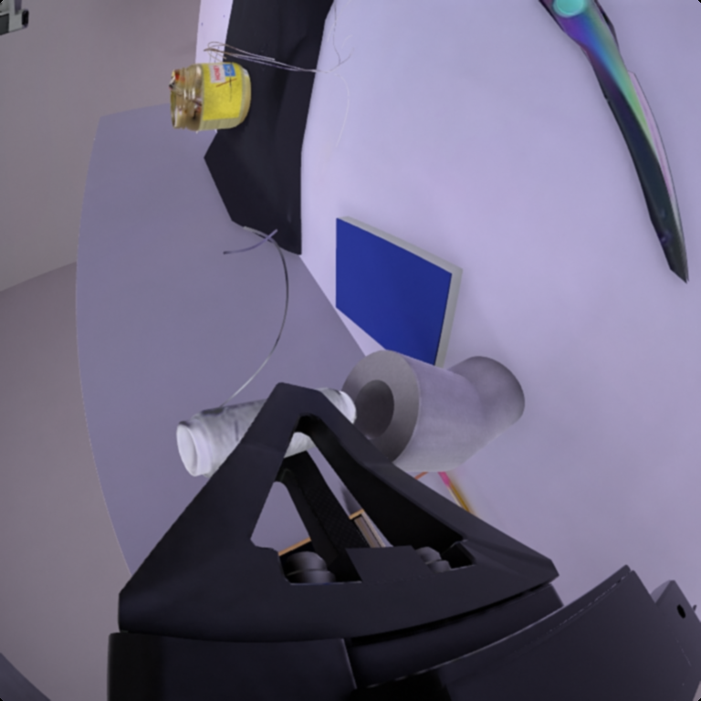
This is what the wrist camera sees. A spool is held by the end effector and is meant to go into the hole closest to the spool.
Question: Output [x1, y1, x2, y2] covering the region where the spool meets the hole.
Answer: [70, 240, 420, 590]
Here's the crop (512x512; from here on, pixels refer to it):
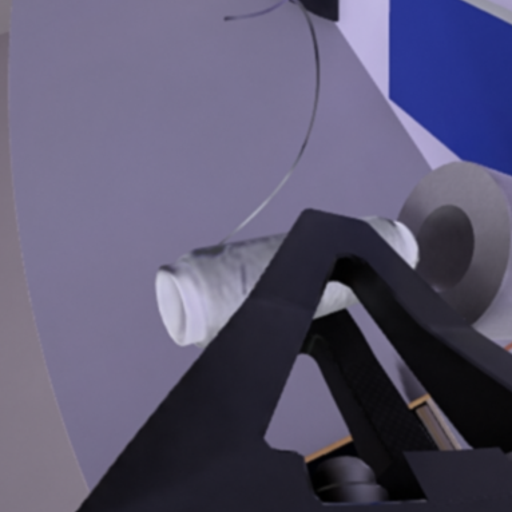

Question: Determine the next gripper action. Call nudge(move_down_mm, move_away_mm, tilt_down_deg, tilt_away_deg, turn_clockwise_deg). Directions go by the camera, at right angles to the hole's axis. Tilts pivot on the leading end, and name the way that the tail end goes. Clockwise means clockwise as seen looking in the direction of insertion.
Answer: nudge(-2.5, -13.0, -18, 13, 0)
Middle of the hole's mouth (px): [442, 247]
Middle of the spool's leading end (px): [396, 250]
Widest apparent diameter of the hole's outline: 88 px
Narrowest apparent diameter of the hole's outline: 58 px
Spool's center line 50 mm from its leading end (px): [209, 298]
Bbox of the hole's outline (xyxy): [414, 204, 474, 291]
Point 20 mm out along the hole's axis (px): [369, 233]
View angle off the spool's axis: 44°
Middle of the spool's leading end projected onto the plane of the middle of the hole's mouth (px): [406, 251]
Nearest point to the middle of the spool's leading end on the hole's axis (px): [432, 245]
